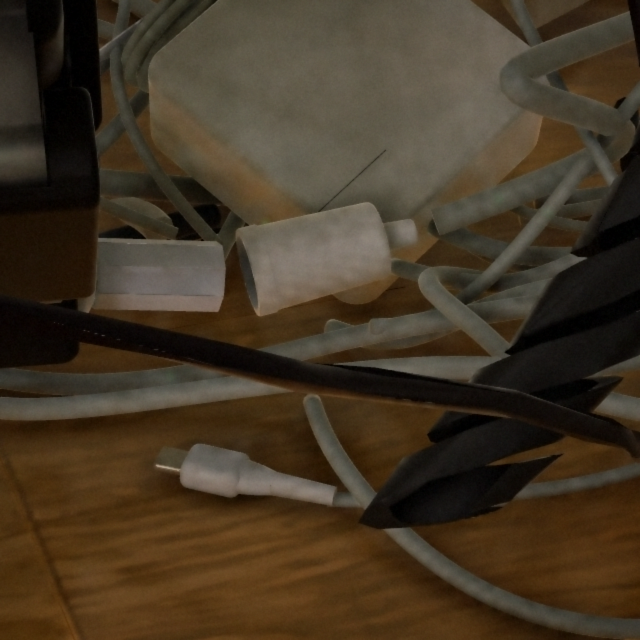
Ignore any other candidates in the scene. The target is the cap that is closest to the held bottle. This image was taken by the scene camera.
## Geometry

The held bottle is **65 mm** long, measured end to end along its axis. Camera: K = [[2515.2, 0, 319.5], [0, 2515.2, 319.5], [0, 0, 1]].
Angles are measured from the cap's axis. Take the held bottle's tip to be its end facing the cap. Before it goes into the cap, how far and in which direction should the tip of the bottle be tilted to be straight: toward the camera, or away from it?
7.1° toward the camera

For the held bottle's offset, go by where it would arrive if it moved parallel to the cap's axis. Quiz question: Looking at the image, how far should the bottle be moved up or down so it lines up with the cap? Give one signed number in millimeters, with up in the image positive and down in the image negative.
-1 mm

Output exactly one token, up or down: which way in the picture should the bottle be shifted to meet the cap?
down

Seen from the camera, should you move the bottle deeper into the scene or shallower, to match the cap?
Deeper

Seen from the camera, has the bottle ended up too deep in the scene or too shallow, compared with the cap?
Too shallow

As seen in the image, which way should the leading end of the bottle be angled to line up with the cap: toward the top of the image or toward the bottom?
top

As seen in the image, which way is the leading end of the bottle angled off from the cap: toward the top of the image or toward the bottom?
bottom

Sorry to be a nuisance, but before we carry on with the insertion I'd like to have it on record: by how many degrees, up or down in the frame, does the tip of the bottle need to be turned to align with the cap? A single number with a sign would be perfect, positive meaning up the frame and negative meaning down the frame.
+15.4°
